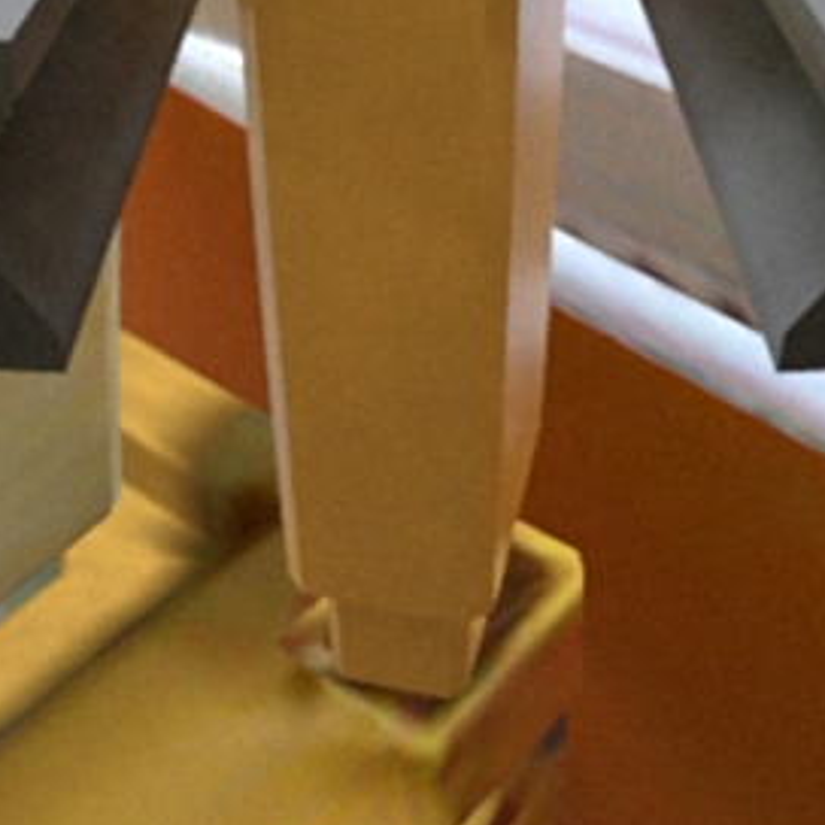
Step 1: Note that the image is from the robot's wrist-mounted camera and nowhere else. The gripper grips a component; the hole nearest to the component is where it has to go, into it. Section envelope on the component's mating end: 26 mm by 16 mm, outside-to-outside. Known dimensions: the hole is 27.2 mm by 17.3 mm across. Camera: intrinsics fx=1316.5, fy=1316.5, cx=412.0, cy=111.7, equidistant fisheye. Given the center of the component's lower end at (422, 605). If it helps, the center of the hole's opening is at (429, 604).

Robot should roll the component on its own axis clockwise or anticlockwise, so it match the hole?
clockwise
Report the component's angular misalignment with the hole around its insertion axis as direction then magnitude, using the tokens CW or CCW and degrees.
CCW 26
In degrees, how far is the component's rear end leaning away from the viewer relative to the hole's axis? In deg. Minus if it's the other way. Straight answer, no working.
1
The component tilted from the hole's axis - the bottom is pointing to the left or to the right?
left
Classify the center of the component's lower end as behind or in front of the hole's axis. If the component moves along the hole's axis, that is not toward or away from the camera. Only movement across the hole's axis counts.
in front
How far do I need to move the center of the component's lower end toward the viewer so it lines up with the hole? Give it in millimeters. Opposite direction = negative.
-5
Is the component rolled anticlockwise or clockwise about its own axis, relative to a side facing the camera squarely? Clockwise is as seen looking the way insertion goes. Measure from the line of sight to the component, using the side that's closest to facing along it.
clockwise
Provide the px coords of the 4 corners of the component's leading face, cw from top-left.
(385, 520), (506, 540), (463, 700), (329, 674)
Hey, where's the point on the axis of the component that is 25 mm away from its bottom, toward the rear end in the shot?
(421, 463)
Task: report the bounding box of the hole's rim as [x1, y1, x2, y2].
[309, 512, 546, 707]
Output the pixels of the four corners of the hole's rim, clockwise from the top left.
(309, 639), (444, 512), (546, 567), (413, 707)
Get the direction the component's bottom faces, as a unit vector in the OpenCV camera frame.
[0.01, 0.87, 0.49]
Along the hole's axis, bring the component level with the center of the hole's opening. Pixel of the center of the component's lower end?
(426, 635)
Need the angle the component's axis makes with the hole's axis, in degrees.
5
